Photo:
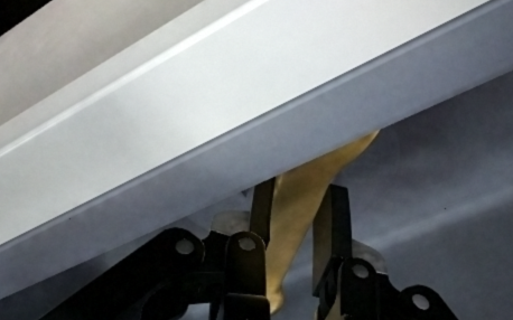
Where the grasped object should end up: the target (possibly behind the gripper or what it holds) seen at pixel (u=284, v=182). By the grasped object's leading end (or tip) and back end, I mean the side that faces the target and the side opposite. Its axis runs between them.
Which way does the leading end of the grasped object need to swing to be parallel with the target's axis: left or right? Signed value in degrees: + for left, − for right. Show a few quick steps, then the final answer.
Leading end at (286, 198)
10 mm back along its center line: (291, 218)
If it were straight, that would be at (289, 219)
The difference has a component of 2.1 px right
At about 2.6 px/mm, that's 2.1 / 2.6 = 0.8 mm
Its back end leans asin(0.8 / 10) = 5° that way, so its leading end points left
Answer: -5
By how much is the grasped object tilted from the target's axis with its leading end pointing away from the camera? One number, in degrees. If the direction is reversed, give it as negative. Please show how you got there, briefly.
Leading end at (286, 198)
10 mm back along its center line: (291, 218)
If it were straight, that would be at (289, 219)
The difference has a component of 0.6 px closer to the camera
At about 1.52 px/mm, that's 0.6 / 1.52 = 0.4 mm
Its back end leans asin(0.4 / 10) = 2° that way, so its leading end points farther from the camera
Answer: +2
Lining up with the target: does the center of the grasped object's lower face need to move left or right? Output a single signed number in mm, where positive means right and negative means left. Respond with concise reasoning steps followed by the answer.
Leading end at (286, 198), target at (284, 182)
Gap along the axis ≈ 8.5 mm
Pushed straight on, it lands at (283, 182)
Its miss has a component of 1.1 px left
Scale that way ≈ 2.44 px/mm
Offset = 1.1 / 2.44 = 0.5 mm
Answer: +0.5
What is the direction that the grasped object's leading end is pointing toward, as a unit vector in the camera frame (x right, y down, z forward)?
[-0.16, -0.70, 0.70]
